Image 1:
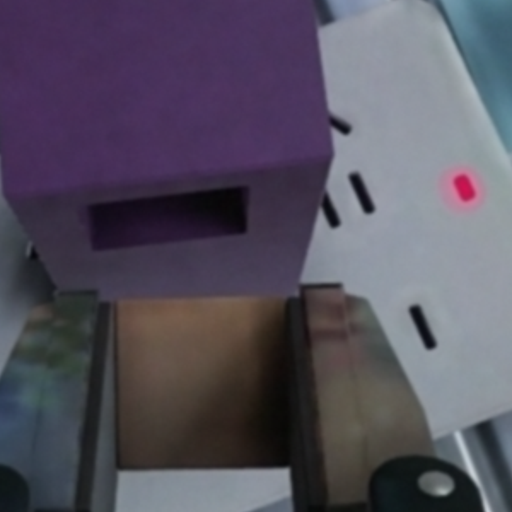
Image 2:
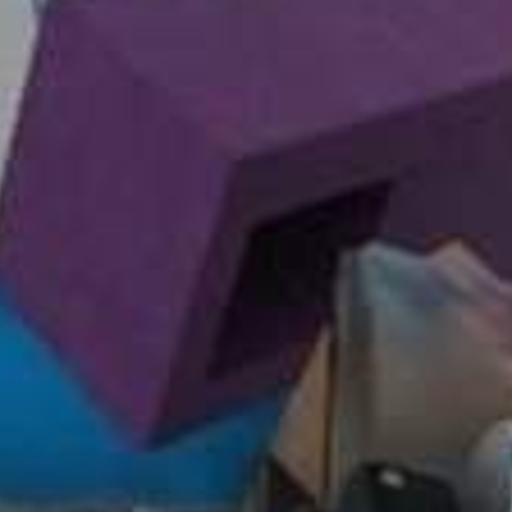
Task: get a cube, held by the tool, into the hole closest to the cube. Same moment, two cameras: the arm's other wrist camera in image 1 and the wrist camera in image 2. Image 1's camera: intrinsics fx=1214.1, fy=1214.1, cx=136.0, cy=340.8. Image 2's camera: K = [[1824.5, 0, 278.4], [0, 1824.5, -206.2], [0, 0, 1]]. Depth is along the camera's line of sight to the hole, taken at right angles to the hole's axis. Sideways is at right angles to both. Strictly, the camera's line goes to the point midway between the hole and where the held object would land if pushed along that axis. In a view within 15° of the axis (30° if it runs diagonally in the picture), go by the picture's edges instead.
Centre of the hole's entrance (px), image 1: [165, 220]
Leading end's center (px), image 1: [200, 307]
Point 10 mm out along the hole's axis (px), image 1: [174, 297]
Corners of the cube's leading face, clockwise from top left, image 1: [113, 298], [286, 294], [277, 314], [125, 317]
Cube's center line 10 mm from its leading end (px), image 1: [201, 389]
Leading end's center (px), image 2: [363, 343]
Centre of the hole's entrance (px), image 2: [300, 278]
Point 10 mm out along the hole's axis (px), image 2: [365, 339]
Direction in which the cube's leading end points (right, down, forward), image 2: [-0.68, -0.53, 0.51]
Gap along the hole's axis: 12.4 mm
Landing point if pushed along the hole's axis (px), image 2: [282, 264]
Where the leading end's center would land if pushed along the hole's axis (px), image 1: [189, 209]
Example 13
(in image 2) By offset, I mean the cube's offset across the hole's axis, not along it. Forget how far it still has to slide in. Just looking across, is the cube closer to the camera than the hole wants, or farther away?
closer
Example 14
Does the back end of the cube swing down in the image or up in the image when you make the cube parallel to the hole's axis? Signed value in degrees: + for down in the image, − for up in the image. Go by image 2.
0
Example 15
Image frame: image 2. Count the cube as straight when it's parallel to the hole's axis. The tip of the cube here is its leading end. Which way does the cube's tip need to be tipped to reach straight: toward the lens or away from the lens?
Away from the lens, by 8°.
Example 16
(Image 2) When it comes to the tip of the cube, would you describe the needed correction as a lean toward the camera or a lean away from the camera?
Away
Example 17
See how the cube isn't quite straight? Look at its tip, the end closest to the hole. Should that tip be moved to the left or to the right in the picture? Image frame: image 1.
Left
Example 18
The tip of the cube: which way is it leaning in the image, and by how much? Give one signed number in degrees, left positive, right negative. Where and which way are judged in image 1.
-5°
